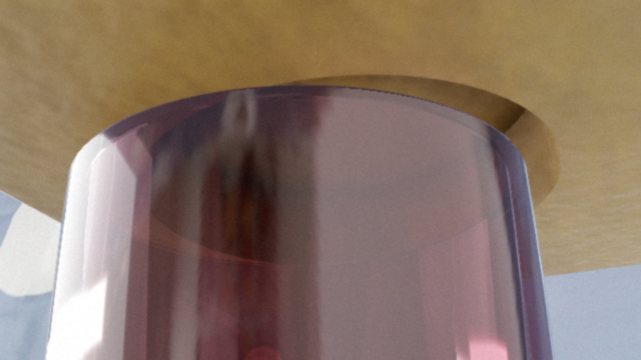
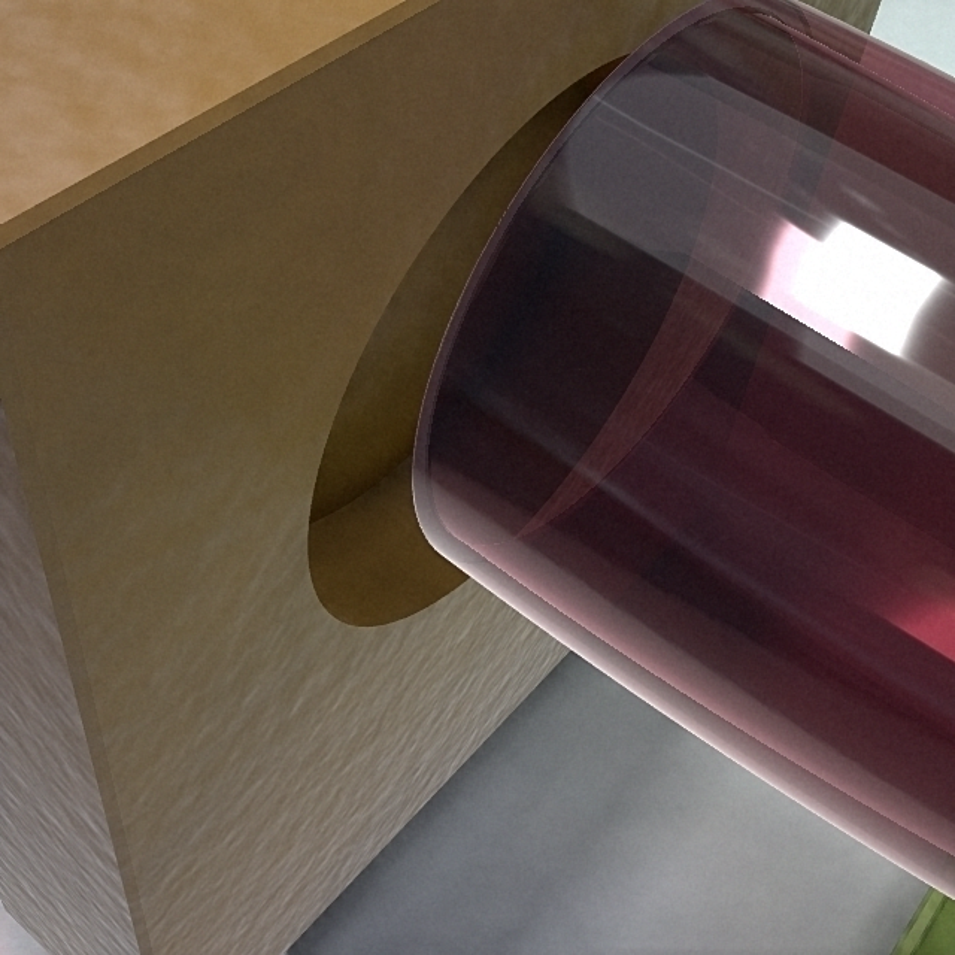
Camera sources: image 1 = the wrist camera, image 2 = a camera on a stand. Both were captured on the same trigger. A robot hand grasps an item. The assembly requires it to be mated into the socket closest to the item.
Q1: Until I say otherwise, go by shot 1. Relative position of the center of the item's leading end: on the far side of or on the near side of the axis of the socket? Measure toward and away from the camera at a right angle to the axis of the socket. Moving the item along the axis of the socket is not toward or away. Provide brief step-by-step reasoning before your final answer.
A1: Shot 1: leading end at (300,203), socket at (348,197)
Shot 2: leading end at (627,298), socket at (531,358)
Let g be the gap along the axis, d the offset away from shot 1's camera, and s the offset to the right in shot 1
s ≈ -8.9 mm
In shot 1 it looks 0.5 mm out along the axis: 0.9 g + 0.43 d + 0.02 s = 0.5
In shot 2 it looks 5.9 mm out along the axis: 0.93 g - 0.32 d + 0.19 s = 5.9
Solving: g = 5.1 mm, d = -9.0 mm
So: near side
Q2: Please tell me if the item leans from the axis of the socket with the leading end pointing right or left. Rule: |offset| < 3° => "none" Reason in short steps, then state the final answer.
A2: Leading end at (300,203)
20 mm back along its center line: (301,317)
If it were straight, that would be at (302,315)
The difference has a component of 1.3 px left
At about 6.2 px/mm, that's 1.3 / 6.2 = 0.2 mm
Its rear end leans asin(0.2 / 20) = 1° that way, so its leading end points right
So: none
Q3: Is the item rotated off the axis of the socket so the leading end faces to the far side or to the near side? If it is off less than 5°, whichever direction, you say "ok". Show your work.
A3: Leading end at (300,203)
20 mm back along its center line: (301,317)
If it were straight, that would be at (302,315)
The difference has a component of 1.6 px to the far side
At about 1.69 px/mm, that's 1.6 / 1.69 = 0.9 mm
Its rear end leans asin(0.9 / 20) = 3° that way, so its leading end points to the near side
So: ok
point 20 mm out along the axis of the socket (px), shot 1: (355,299)
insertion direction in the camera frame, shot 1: [-0.03, -0.89, 0.46]
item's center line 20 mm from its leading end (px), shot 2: (765,382)
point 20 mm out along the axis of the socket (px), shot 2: (668,444)
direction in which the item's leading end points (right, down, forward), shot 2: [-0.75, -0.53, 0.40]
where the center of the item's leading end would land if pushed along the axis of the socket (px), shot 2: (593,278)
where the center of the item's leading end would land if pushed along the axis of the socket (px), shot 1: (299,177)
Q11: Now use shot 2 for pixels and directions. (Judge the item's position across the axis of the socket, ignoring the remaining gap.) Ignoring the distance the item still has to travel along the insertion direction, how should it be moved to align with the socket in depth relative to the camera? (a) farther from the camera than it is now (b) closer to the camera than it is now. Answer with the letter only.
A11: b
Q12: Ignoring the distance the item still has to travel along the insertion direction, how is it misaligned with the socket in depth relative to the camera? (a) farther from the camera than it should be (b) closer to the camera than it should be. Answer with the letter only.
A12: a
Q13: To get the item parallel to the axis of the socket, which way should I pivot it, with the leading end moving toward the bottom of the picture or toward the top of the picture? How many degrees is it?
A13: 1° down
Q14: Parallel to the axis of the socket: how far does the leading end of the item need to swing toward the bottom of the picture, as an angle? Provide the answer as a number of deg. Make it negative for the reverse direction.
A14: 1
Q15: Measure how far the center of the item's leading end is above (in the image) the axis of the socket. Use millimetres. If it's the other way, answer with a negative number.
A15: 12.1
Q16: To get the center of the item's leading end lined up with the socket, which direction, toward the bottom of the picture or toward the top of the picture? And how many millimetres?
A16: 12.1 mm down
